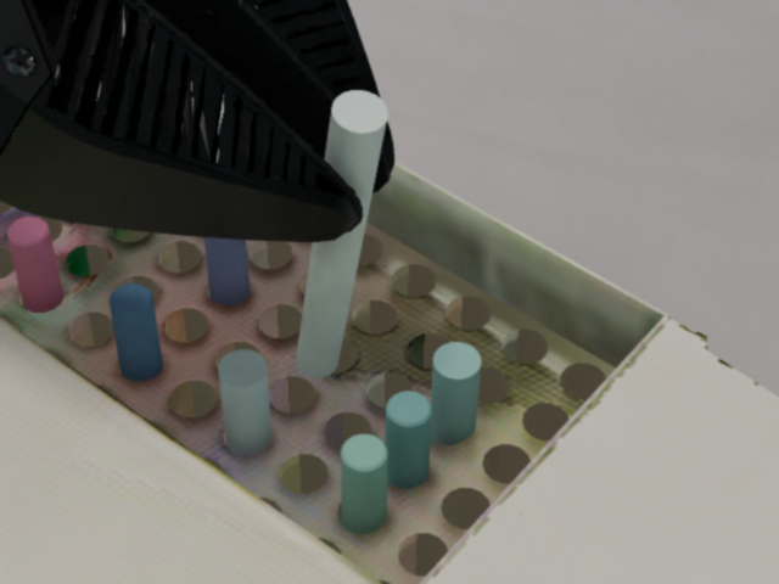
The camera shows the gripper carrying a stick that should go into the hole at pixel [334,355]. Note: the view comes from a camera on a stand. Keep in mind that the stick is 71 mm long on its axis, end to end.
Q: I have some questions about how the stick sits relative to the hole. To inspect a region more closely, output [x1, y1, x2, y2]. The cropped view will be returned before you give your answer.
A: [200, 210, 450, 460]
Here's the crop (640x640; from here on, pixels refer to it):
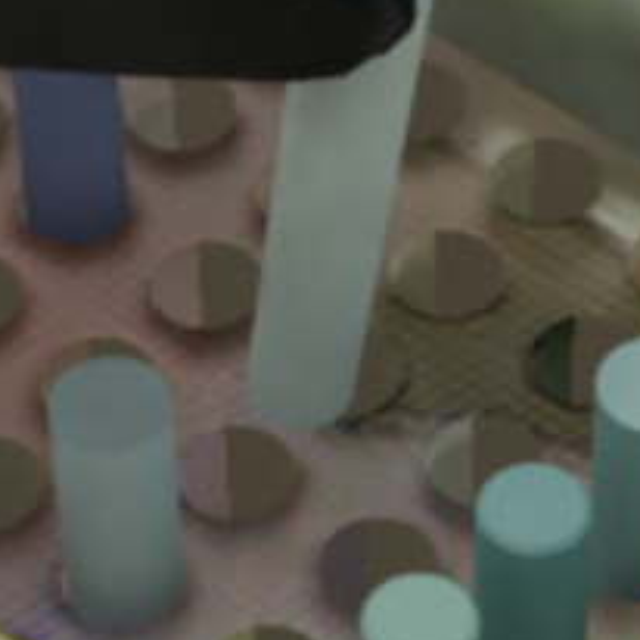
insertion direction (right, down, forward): [-0.01, 0.67, 0.74]
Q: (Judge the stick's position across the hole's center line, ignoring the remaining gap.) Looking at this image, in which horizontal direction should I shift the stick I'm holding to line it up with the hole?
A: To the right.
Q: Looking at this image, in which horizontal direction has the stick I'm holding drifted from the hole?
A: To the left.
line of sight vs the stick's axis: 33°
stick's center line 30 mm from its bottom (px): x=340, y=147
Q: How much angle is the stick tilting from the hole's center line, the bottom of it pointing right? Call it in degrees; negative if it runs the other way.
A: -6
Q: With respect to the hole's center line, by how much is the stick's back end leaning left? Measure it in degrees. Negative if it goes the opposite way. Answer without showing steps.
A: -6
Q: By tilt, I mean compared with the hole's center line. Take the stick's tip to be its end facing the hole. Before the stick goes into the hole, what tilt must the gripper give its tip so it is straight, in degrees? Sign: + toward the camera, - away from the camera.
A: +7°
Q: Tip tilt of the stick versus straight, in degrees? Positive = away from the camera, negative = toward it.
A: +7°
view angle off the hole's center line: 40°
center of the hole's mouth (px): x=344, y=371
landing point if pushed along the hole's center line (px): x=301, y=447
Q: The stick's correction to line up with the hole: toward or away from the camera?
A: Away
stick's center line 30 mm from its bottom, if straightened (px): x=290, y=102
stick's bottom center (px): x=299, y=387
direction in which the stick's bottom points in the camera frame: [-0.13, 0.57, 0.81]
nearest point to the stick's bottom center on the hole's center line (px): x=343, y=310
